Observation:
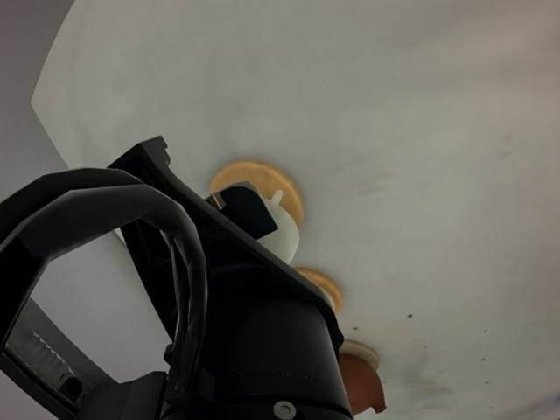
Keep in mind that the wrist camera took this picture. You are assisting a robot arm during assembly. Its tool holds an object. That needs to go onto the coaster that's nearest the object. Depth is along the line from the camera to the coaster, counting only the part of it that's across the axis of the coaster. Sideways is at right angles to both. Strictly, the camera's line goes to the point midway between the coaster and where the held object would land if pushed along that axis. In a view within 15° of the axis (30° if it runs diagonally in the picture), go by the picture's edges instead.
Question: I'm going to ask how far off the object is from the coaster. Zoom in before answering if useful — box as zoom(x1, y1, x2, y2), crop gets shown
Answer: zoom(180, 110, 370, 300)
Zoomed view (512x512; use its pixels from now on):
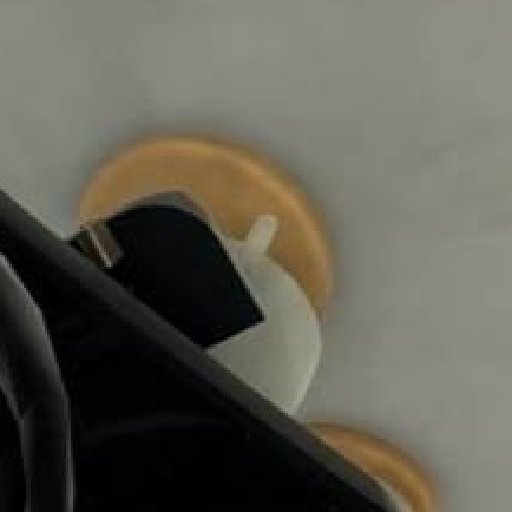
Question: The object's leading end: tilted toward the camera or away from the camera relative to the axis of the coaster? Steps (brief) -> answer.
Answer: If it were straight, the object would be seen about 43° from end-on
It's seen about 41° from end-on
Its back end leans 43 - 41 = 2° toward the camera, so its leading end points away from the camera
=> away
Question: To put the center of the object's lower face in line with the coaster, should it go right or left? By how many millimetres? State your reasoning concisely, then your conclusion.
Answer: Leading end at x=214, y=325, coaster at x=194, y=266
Gap along the axis ≈ 17.1 mm
Pushed straight on, it lands at x=235, y=288
Its miss has a component of 46.2 px right
Scale that way ≈ 3.69 px/mm
Offset = 46.2 / 3.69 = 12.5 mm
=> 12.5 mm left
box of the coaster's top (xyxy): [76, 143, 326, 369]
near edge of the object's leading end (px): x=263, y=249
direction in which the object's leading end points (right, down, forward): [0.28, -0.51, 0.82]
